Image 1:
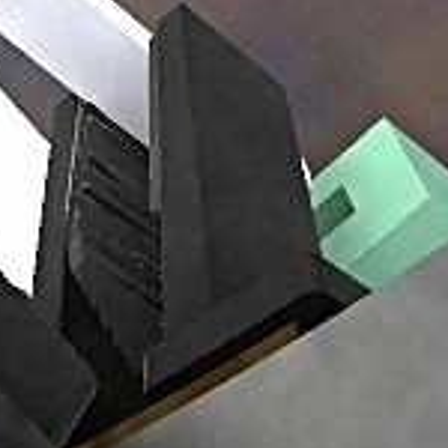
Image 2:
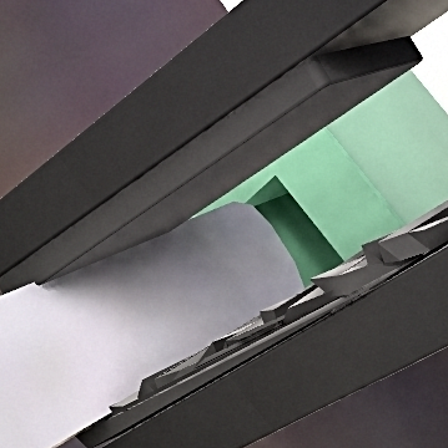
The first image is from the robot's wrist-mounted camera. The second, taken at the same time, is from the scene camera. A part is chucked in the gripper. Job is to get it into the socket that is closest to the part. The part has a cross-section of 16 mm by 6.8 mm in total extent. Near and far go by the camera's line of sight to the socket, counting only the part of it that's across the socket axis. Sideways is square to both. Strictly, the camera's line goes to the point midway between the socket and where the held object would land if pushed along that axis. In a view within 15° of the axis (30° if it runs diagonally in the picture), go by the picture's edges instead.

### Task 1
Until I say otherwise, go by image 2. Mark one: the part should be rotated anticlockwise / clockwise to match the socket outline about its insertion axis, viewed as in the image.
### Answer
anticlockwise

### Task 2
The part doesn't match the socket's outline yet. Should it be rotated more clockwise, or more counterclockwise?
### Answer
It should be rotated more counterclockwise.

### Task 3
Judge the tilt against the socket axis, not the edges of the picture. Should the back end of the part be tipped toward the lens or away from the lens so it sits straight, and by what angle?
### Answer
Toward the lens, 4.3°

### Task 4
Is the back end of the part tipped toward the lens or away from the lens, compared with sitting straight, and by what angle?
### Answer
Away from the lens, 4.3°

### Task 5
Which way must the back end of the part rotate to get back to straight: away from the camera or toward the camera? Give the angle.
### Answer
Toward the camera, 4.3°

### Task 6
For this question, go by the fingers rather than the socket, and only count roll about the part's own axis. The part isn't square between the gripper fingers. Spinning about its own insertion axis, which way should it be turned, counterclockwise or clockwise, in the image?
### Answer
clockwise

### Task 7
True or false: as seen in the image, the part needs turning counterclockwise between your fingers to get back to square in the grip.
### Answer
False

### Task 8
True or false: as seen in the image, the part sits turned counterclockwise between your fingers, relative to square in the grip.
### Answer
True
